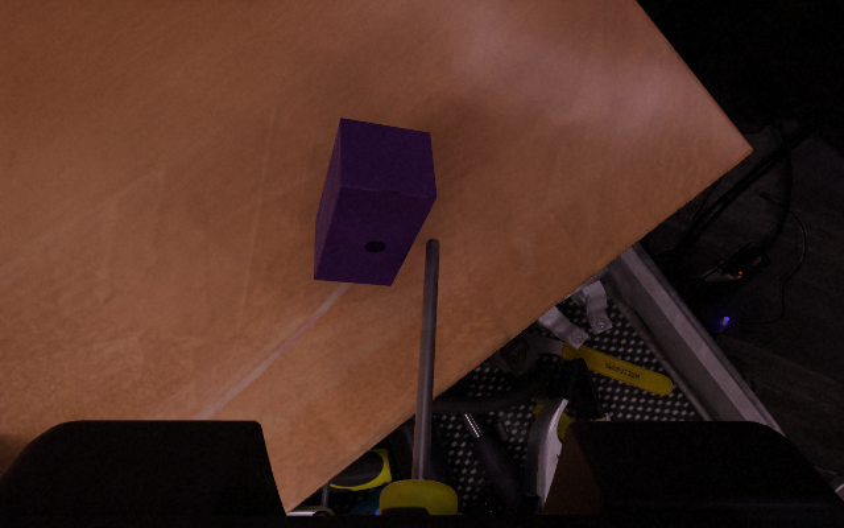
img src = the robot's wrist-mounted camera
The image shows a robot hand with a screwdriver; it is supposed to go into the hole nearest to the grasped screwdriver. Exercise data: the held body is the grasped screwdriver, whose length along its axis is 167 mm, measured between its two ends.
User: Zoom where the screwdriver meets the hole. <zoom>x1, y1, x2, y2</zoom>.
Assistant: <zoom>310, 140, 560, 390</zoom>
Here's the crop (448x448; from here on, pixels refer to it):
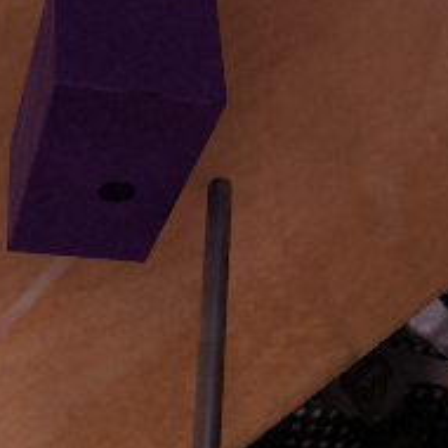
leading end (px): (220, 182)
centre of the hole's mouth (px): (117, 192)
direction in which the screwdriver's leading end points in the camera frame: [0.05, -0.85, 0.53]
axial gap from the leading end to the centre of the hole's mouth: 1.6 mm
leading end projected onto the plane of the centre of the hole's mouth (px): (219, 175)
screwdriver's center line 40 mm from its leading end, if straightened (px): (240, 379)
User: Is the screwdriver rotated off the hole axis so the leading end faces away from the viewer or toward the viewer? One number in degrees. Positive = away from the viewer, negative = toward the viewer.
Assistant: +1
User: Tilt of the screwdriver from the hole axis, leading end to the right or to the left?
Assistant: right
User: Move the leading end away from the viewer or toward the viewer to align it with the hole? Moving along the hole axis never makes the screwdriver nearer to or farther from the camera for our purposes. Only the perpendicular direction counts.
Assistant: away
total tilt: 7 degrees
